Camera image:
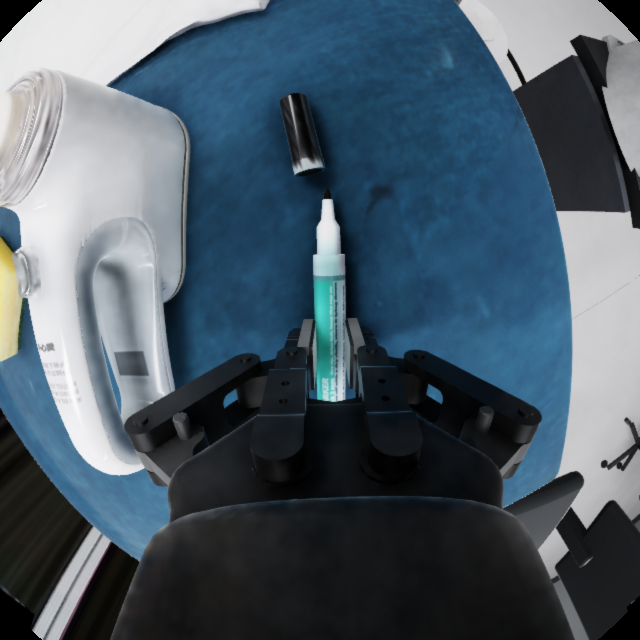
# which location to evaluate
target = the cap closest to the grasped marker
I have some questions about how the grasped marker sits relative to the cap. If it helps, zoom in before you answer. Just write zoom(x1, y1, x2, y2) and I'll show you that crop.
zoom(270, 150, 380, 260)
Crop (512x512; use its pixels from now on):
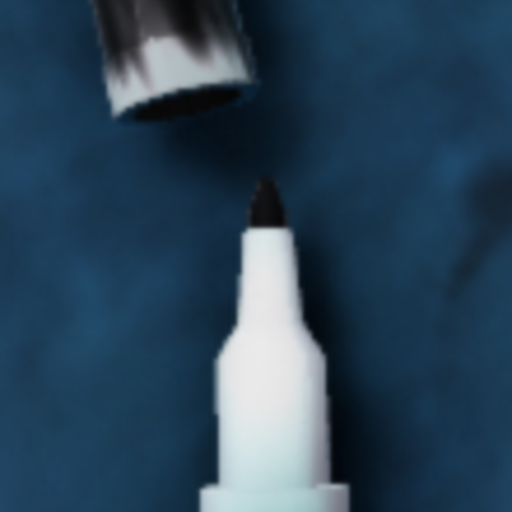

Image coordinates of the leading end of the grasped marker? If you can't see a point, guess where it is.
(266, 179)

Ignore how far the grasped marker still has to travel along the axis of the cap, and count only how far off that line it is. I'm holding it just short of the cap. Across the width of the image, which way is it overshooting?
To the right.

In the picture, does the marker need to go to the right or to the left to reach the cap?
It needs to go to the left.

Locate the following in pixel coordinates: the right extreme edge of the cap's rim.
(243, 92)

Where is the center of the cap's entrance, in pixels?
(187, 104)

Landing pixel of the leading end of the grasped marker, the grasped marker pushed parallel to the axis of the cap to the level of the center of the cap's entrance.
(246, 92)

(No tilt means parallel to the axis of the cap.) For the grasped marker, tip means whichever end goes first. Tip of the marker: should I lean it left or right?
Left.

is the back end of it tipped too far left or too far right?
left

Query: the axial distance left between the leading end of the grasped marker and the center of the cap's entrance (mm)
10 mm

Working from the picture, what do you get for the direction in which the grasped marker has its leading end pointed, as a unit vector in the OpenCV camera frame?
[-0.03, -0.97, -0.25]

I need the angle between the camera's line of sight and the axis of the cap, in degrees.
78°

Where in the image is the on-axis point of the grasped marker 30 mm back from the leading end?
(273, 449)

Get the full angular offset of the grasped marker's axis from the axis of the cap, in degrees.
11°
